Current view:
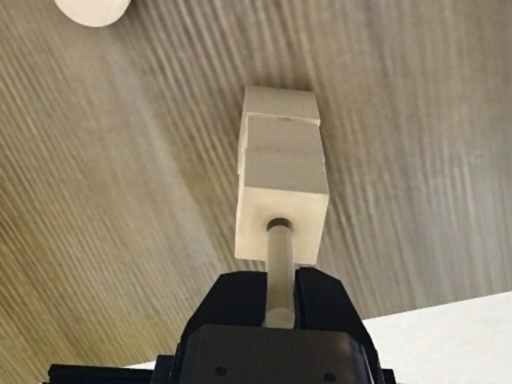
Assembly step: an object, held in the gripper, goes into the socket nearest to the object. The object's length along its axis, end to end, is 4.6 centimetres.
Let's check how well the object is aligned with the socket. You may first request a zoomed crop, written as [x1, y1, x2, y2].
[250, 190, 370, 310]
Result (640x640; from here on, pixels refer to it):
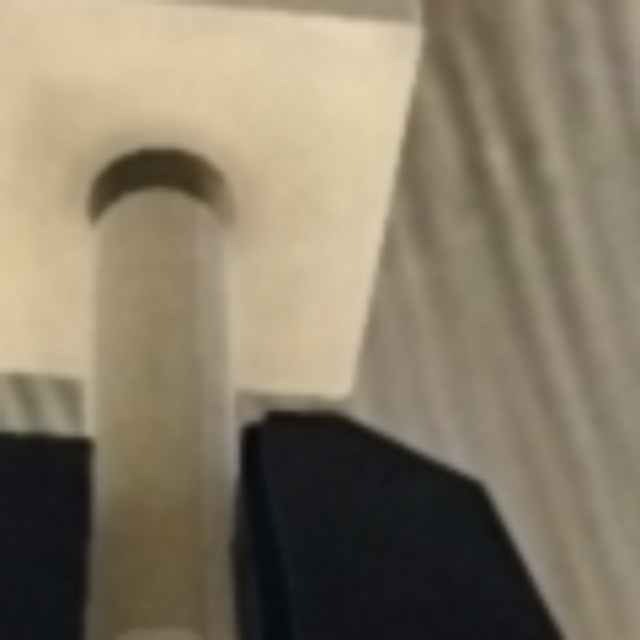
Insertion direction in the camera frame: [0.00, -0.56, 0.83]
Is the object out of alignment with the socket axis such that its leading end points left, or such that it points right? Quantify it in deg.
Right, 1.4 deg
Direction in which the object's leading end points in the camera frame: [0.03, -0.42, 0.91]
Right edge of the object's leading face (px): (227, 242)
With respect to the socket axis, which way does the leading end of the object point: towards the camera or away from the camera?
Away
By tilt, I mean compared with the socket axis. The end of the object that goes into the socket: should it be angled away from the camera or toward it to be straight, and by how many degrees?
Toward the camera, 9.1°
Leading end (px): (158, 246)
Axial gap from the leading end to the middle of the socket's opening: 4.2 mm
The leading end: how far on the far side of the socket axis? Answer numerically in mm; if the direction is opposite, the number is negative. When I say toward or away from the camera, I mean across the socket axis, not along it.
-0.3
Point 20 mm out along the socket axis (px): (173, 415)
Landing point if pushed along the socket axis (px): (156, 205)
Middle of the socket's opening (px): (160, 208)
